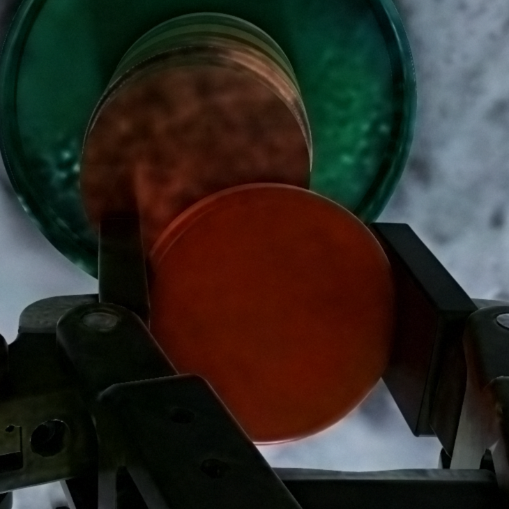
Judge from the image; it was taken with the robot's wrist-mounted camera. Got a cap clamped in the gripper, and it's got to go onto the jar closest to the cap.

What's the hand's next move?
Tilt the cap's back end 7 deg left and 14 deg away from the camera, pivoting on its leading end. Shift the cap 9.6 mm left and 21.1 mm toward the camera. Then slide it straight on.
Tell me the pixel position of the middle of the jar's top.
[192, 180]
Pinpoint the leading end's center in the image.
[258, 308]
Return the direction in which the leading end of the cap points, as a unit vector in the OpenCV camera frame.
[0.01, -0.19, 0.98]
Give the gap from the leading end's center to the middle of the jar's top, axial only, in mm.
8.8 mm
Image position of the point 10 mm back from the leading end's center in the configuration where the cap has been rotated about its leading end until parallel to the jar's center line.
[262, 336]
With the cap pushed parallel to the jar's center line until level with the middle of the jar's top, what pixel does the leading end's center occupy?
[255, 286]
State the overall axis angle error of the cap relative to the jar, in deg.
15 deg
